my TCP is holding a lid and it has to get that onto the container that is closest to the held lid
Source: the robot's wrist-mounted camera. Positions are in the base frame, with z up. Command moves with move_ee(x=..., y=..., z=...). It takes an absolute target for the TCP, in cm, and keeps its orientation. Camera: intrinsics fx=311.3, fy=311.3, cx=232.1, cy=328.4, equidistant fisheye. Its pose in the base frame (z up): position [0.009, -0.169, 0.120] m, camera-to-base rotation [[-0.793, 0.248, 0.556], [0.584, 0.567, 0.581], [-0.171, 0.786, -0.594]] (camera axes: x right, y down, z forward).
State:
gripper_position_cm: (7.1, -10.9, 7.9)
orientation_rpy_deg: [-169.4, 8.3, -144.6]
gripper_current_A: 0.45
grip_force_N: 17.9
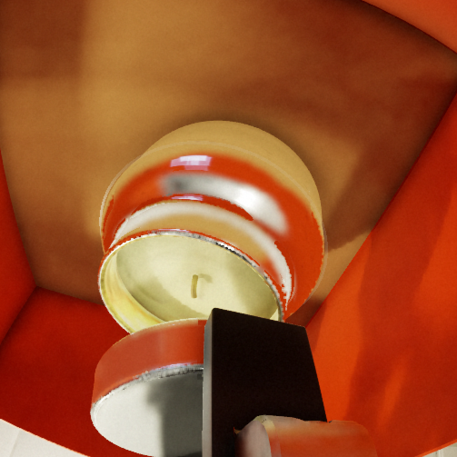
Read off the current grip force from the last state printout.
17.9 N
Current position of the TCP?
(7.1, -10.9, 7.9)
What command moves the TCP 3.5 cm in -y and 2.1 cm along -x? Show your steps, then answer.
Now at (7.1, -10.9, 7.9)
Move by (-2.1, -3.5, 0.0)
x: 7.1 - 2.1 = 5.0
y: -10.9 - 3.5 = -14.4
z: 7.9 + 0.0 = 7.9
=> move_ee(x=5.0, y=-14.4, z=7.9)
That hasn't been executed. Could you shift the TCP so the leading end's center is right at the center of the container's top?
move_ee(x=6.9, y=-12.5, z=6.2)
